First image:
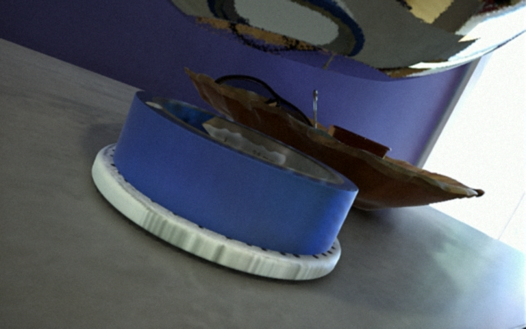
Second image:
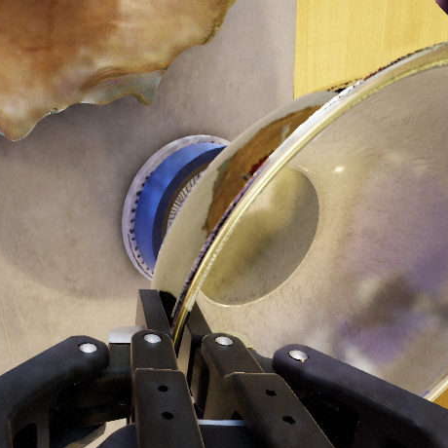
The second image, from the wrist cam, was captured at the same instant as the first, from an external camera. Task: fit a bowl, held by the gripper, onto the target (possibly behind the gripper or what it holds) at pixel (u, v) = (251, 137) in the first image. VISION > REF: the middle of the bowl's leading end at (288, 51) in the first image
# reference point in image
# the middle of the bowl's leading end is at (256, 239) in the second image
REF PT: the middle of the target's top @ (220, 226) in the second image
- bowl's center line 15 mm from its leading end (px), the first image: (300, 13)
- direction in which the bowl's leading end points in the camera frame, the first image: [-0.28, 0.93, 0.23]
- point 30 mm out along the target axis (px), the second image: (252, 239)
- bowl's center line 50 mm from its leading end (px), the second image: (329, 285)
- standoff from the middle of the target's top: 37.4 mm
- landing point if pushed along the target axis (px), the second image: (215, 223)
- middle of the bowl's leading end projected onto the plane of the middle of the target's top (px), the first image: (252, 136)

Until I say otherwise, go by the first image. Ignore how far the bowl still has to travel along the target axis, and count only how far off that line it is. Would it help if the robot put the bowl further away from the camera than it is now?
No

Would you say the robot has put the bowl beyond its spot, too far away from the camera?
Yes

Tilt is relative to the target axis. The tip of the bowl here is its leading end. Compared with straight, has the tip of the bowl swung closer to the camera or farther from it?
farther

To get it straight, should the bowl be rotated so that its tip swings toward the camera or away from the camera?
Toward the camera

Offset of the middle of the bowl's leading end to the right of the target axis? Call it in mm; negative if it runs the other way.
0.1

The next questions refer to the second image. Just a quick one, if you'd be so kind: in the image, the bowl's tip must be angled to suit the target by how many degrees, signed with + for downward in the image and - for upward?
+7°

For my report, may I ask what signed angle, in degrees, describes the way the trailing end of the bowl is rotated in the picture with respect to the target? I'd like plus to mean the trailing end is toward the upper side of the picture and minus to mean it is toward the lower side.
-7°
